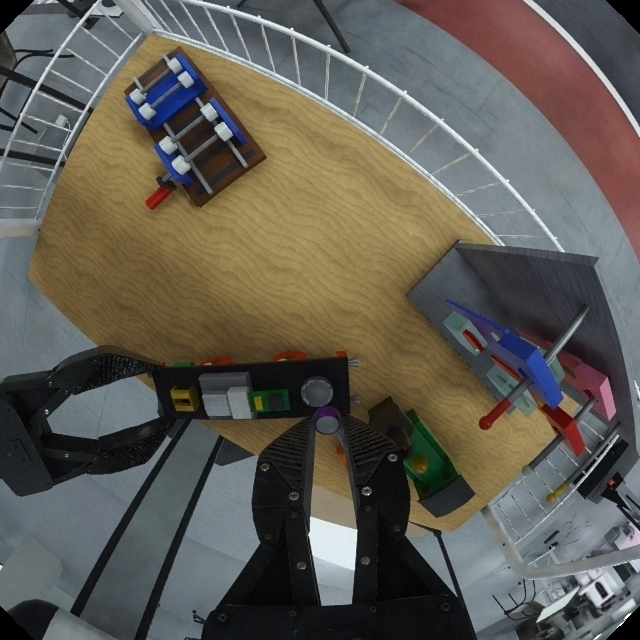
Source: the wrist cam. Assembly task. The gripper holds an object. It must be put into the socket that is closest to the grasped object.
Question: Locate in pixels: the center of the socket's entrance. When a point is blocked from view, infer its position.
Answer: [317, 393]
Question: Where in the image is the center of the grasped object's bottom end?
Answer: [326, 416]
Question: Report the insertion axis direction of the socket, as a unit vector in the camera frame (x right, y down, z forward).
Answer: [-0.01, -0.26, 0.96]
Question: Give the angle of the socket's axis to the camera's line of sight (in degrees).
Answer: 29.6
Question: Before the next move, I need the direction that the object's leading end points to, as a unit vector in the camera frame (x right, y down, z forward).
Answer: [-0.01, -0.29, 0.96]
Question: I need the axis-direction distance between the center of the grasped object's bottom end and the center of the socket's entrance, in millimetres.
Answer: 16
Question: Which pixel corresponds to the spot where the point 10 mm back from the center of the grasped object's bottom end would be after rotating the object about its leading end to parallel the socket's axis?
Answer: [327, 424]
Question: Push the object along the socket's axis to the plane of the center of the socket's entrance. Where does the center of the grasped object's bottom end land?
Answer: [326, 404]
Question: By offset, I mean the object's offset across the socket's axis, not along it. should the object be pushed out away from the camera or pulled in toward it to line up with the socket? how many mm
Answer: pulled in toward the camera, 9 mm
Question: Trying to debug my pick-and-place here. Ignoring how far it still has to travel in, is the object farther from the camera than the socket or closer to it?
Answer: Farther
